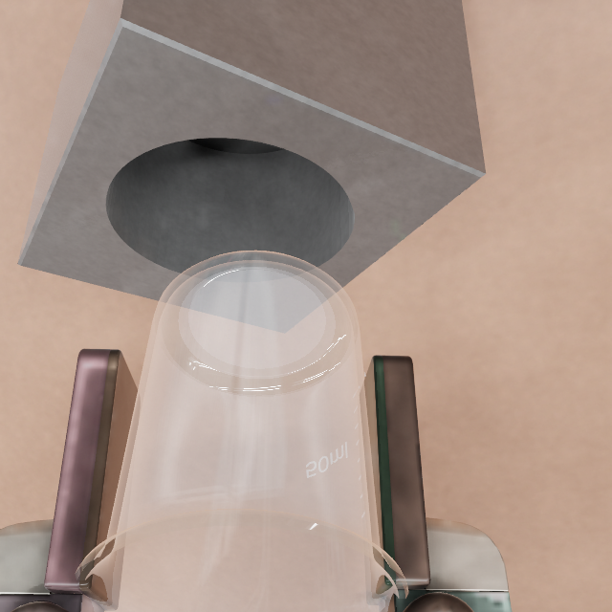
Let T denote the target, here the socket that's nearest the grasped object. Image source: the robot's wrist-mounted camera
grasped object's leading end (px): (257, 320)
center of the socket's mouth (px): (231, 221)
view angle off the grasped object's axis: 44°
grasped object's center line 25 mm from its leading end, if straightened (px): (252, 432)

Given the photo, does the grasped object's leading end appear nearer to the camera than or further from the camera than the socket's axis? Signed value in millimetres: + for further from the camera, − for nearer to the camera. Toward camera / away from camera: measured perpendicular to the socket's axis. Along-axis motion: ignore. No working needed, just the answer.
20.5

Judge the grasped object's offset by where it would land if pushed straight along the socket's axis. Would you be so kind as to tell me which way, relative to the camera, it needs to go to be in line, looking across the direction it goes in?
Toward the camera

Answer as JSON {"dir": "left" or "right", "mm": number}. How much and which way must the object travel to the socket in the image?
{"dir": "left", "mm": 6.5}

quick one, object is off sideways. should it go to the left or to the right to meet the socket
to the left

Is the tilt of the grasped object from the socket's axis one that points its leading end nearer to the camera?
no

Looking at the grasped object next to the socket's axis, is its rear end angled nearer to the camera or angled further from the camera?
nearer

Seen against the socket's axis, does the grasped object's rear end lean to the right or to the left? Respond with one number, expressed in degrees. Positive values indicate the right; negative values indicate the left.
-1
